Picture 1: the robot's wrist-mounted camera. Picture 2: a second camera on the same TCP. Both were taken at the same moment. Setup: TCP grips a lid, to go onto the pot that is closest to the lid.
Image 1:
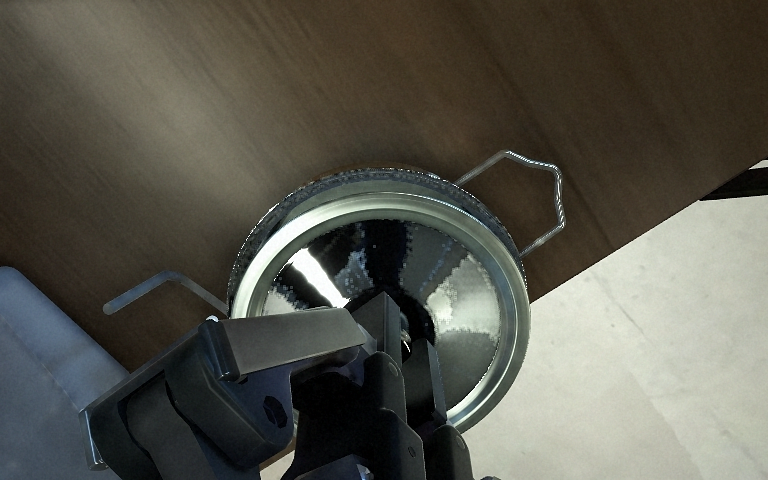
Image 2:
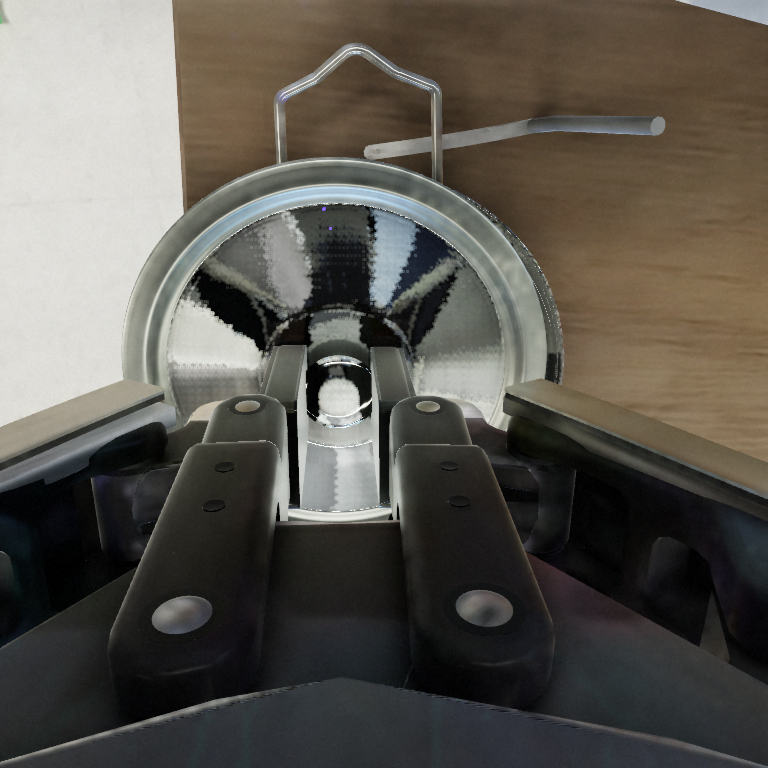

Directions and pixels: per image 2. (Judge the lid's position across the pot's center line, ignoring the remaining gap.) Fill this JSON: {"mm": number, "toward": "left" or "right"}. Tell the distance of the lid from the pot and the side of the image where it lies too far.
{"mm": 5.4, "toward": "left"}

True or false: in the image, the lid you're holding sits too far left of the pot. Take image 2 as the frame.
True

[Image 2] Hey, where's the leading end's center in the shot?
(338, 372)

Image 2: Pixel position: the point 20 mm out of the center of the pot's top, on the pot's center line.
(365, 421)

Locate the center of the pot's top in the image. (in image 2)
(361, 383)

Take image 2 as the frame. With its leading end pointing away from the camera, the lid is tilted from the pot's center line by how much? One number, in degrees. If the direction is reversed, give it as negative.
-0.9

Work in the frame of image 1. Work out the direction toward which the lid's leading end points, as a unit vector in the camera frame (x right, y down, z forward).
[-0.07, -0.37, 0.93]

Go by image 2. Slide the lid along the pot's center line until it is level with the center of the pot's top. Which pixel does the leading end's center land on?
(338, 371)

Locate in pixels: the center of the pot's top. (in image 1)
(379, 313)

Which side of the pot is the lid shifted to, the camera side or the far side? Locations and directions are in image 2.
The camera side, 3.3 mm.

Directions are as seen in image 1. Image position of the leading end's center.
(382, 331)

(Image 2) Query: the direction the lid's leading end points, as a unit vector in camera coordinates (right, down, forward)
[-0.06, -0.42, 0.90]

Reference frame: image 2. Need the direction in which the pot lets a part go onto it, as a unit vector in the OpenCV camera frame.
[-0.06, -0.41, 0.91]

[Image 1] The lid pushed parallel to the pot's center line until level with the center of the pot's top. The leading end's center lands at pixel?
(381, 330)

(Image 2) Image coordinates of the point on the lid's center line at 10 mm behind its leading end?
(338, 391)

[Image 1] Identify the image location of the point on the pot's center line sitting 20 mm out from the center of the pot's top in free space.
(382, 345)

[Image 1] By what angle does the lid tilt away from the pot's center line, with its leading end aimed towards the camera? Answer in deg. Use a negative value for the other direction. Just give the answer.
-0.4
